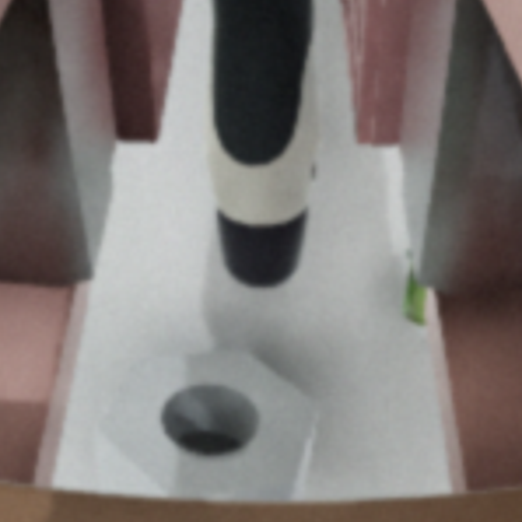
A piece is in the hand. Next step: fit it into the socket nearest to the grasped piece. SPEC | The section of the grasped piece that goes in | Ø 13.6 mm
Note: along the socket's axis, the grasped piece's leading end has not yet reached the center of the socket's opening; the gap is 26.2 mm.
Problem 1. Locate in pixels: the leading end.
(261, 273)

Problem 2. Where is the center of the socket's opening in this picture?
(210, 418)

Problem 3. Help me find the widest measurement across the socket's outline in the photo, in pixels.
98

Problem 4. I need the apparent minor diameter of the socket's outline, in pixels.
71

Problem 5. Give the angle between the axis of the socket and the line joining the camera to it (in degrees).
41

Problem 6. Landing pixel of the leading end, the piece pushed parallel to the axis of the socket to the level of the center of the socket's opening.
(248, 386)

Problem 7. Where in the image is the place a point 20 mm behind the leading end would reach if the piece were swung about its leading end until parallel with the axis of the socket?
(272, 166)

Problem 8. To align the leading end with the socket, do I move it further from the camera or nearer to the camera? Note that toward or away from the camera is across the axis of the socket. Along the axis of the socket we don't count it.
nearer

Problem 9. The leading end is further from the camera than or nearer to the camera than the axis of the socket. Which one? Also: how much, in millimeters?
8.2 mm further

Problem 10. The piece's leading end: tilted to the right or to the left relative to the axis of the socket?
right

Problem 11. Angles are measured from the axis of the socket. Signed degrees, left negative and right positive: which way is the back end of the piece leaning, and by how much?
-4°

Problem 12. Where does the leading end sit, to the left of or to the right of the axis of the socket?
right

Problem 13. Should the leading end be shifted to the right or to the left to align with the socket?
left
